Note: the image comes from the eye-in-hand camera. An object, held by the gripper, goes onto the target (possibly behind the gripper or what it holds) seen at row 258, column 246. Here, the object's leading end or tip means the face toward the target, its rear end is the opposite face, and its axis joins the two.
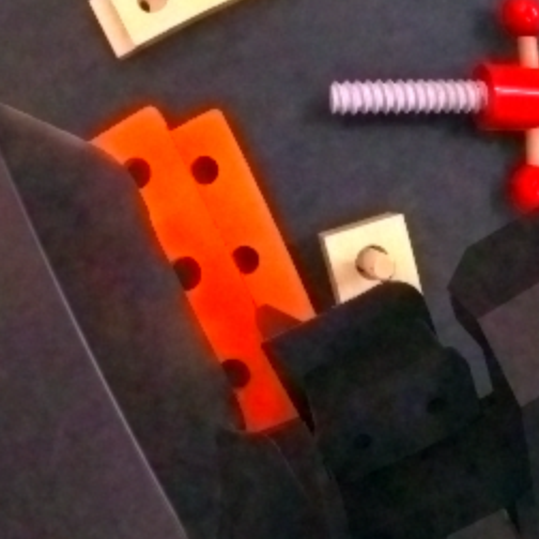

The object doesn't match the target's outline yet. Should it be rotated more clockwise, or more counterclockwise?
It should be rotated more clockwise.

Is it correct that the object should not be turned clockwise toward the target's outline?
No

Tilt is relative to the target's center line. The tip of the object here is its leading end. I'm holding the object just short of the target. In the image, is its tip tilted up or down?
Down

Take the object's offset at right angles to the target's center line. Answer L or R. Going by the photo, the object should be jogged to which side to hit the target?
R

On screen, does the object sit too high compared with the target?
No

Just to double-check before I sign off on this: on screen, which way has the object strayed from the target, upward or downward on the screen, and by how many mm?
Downward, 3.0 mm

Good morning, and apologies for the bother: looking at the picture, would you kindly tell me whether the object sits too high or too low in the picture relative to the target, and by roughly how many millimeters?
Too low, by 3.0 mm
